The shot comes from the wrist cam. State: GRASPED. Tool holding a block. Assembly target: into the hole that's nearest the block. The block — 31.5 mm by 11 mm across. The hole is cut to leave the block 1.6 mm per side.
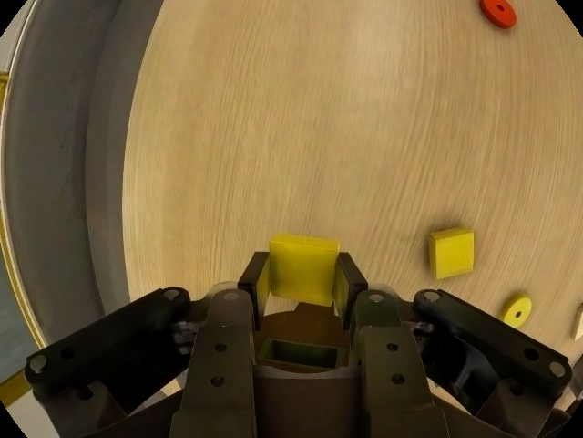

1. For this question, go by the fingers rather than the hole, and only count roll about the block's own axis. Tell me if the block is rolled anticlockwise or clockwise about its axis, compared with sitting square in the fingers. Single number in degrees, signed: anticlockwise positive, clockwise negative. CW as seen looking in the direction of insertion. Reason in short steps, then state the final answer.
Across its leading end, its midline runs from (274, 290) to (332, 301)
Square in the fingers, that would run from (272, 295) to (333, 296)
So it's rolled about 16° clockwise
Answer: -16
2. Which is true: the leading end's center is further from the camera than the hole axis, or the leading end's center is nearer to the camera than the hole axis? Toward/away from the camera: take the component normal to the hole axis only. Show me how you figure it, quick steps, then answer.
Leading end at (303, 296), hole at (301, 354)
Gap along the axis ≈ 23.0 mm
Pushed straight in, it lands at (302, 329)
Its miss has a component of 24.2 px further from the camera
Scale that way ≈ 1.22 px/mm
Offset = 24.2 / 1.22 = 19.8 mm
Answer: further
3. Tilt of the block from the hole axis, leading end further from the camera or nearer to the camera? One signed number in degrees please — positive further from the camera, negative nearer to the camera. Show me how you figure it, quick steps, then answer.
If it were straight, the block would be seen about 59° from end-on
It's seen about 52° from end-on
Its rear end leans 59 - 52 = 7° nearer to the camera, so its leading end points further from the camera
Answer: 7
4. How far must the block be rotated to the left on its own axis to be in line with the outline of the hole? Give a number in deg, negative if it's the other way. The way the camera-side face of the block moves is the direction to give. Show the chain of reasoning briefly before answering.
Across its leading end, its midline runs from (274, 290) to (332, 301)
Matched to the hole, that would run from (274, 291) to (333, 299)
So it's rolled about 4° to the left
Answer: -4
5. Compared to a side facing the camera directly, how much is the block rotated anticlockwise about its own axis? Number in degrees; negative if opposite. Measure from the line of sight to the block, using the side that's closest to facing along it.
-15
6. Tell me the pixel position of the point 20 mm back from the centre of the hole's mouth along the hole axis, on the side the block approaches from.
(302, 323)
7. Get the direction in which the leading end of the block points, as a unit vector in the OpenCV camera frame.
[0.00, 0.94, 0.33]
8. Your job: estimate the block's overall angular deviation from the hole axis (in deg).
7 degrees
